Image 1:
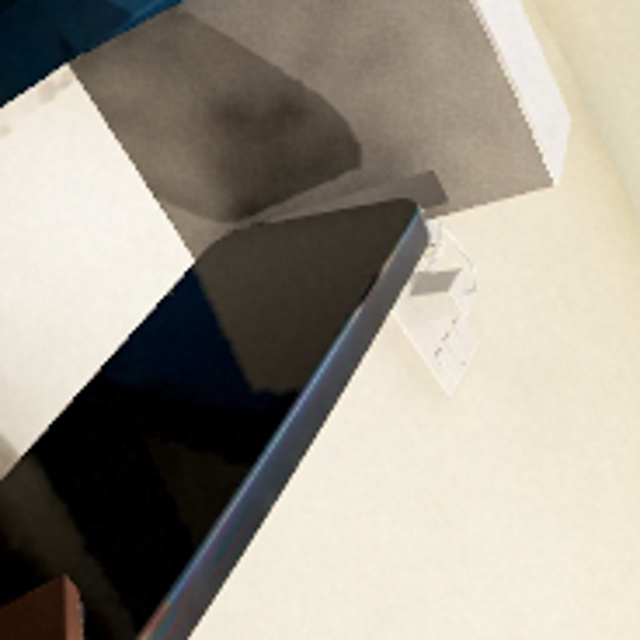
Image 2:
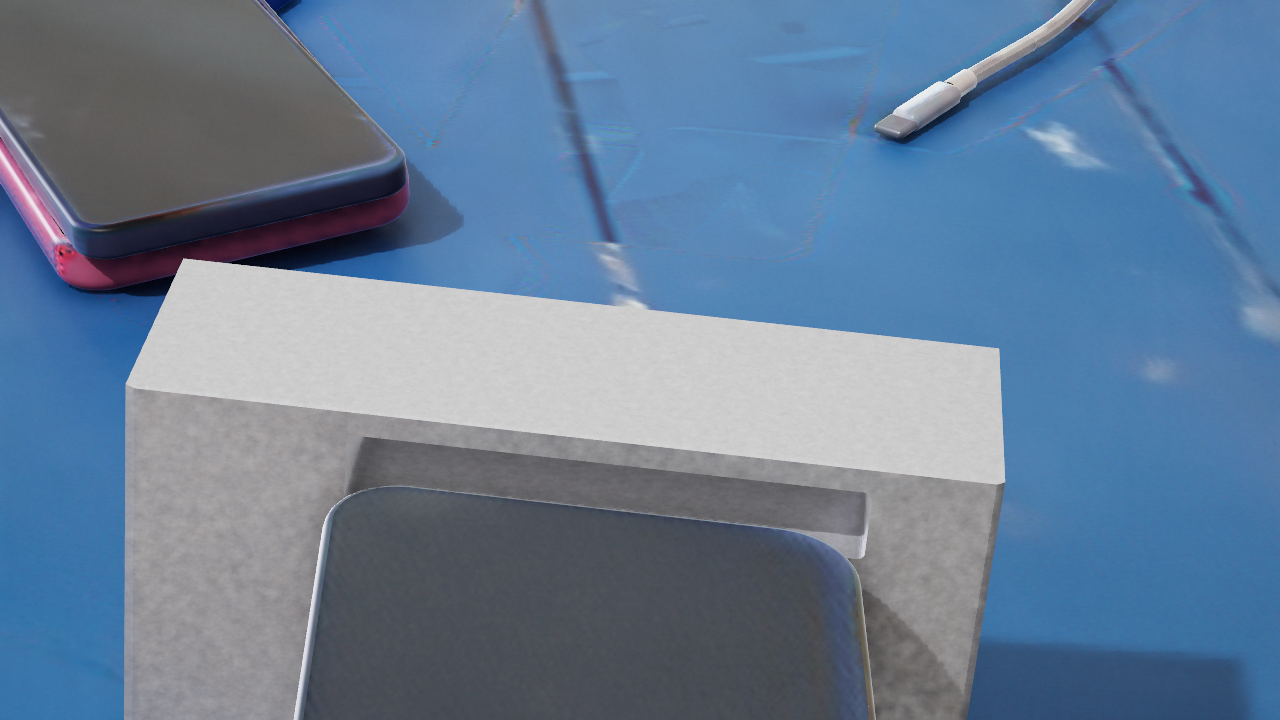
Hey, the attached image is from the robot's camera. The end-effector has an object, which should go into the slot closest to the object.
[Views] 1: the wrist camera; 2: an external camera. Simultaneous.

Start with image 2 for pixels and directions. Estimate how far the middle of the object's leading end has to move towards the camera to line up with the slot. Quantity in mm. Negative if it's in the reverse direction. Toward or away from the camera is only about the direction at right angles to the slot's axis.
+1.6

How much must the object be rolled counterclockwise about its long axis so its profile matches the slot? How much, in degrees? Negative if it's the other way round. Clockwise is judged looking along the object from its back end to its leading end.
+3

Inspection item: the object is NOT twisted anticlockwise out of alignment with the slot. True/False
True

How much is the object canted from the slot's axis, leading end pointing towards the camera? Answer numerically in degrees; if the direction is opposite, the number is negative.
+1

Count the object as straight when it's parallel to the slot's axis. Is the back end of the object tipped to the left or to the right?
right
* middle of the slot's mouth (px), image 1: [330, 218]
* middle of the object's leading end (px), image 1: [324, 227]
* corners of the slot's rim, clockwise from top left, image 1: [225, 232], [433, 169], [449, 202], [242, 260]
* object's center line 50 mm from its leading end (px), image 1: [244, 333]
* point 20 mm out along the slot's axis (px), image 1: [308, 256]
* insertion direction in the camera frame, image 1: [0.42, -0.58, 0.70]
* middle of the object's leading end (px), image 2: [590, 534]
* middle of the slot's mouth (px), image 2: [606, 497]
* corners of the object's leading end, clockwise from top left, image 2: [370, 478], [817, 528], [805, 589], [363, 539]
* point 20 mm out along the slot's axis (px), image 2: [593, 572]
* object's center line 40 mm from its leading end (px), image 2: [587, 706]
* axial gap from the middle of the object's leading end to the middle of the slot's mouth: 7.8 mm
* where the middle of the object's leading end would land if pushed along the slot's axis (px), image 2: [595, 505]
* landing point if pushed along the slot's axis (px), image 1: [332, 212]
